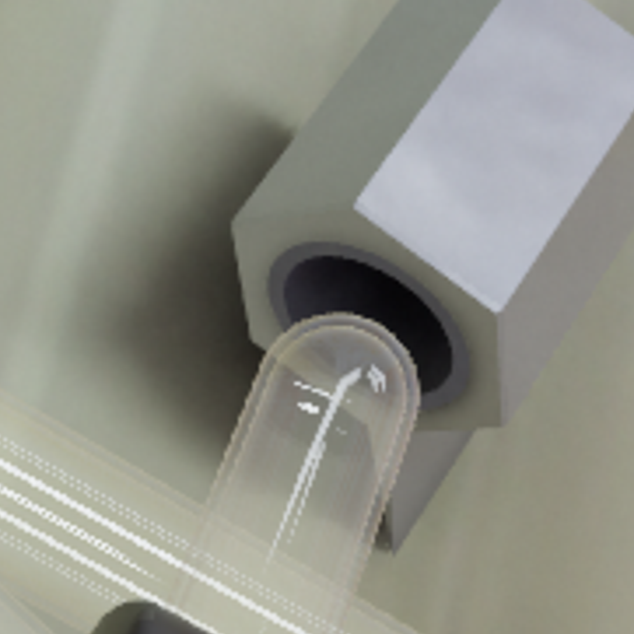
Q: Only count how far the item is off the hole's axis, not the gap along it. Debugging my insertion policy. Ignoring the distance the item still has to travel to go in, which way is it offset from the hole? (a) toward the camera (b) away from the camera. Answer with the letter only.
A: a

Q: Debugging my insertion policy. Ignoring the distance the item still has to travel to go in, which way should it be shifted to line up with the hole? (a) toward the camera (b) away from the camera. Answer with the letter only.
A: b

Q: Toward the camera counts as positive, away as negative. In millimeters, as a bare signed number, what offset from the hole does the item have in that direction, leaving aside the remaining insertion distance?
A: 1.0

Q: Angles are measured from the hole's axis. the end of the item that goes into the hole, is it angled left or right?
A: left

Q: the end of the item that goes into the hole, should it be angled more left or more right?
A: right

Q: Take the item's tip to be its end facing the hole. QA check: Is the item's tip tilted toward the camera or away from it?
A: The tip is tilted 3° toward the camera.

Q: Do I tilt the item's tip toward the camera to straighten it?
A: No.

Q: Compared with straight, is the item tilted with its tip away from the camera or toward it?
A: It's tilted with its tip toward the camera.
